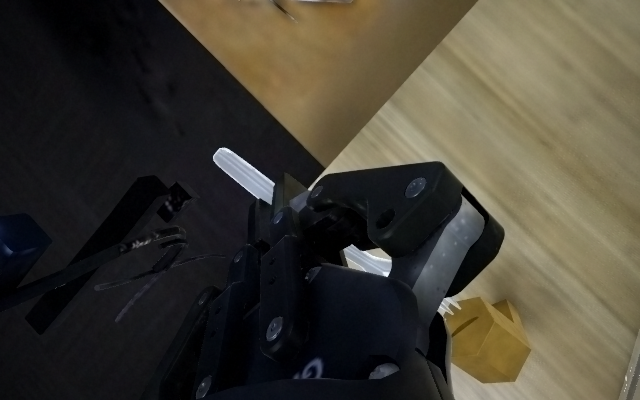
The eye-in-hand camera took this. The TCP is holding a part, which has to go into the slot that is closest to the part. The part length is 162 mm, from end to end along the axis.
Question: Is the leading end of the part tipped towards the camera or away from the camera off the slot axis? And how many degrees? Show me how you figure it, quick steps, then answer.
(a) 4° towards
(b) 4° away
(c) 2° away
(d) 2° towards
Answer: If it were straight, the part would be seen about 46° from end-on
It's seen about 42° from end-on
Its rear end leans 46 - 42 = 4° towards the camera, so its leading end points away from the camera
So: b
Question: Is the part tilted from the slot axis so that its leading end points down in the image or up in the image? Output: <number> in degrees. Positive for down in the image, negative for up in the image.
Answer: -1
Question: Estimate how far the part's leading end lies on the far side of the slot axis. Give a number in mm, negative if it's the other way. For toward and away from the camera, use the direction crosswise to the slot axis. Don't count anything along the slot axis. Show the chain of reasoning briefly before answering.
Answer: Leading end at (449,317), slot at (462,326)
Gap along the axis ≈ 20.3 mm
Pushed straight in, it lands at (471,333)
Its miss has a component of 10.6 px towards the camera
Scale that way ≈ 1.33 px/mm
Offset = 10.6 / 1.33 = 8.0 mm
So: -8.0
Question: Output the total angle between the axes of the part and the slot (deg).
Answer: 4
